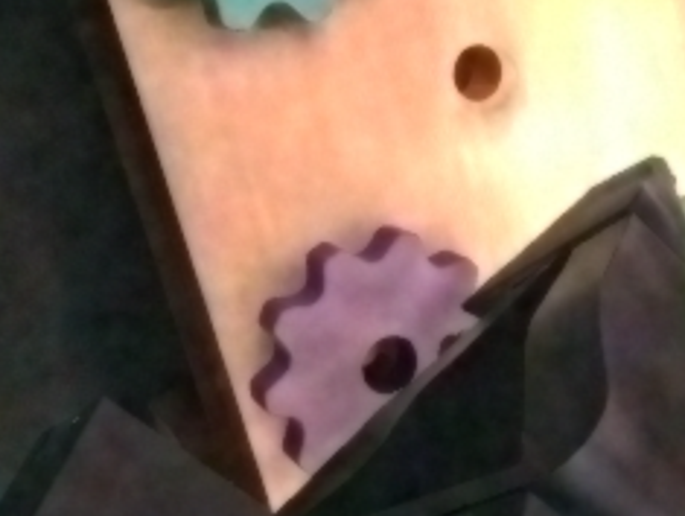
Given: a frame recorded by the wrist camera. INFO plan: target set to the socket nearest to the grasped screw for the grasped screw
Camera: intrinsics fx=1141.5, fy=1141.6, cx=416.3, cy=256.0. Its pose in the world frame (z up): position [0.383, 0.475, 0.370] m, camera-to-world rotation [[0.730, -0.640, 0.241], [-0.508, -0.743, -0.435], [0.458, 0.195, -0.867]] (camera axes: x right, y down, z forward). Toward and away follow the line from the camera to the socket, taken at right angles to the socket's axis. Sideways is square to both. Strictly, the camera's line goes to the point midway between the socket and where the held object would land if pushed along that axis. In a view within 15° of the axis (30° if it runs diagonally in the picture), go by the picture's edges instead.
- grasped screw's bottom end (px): (455, 363)
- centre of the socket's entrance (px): (390, 365)
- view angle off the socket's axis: 31°
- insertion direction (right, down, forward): [-0.46, -0.19, 0.87]
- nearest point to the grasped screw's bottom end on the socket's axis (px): (441, 397)
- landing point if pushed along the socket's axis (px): (403, 333)
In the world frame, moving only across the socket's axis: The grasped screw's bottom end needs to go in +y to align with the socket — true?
no
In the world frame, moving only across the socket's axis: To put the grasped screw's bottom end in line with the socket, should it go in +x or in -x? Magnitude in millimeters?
-x, 5.8 mm
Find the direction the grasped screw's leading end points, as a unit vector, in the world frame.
[-0.50, -0.20, -0.84]
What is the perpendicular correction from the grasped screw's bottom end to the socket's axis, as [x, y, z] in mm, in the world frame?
[-5.8, -3.5, 0.0]
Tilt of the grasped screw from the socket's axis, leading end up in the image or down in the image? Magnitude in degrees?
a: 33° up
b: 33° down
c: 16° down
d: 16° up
b
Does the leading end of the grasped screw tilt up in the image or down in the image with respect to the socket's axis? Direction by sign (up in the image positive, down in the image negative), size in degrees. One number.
-33
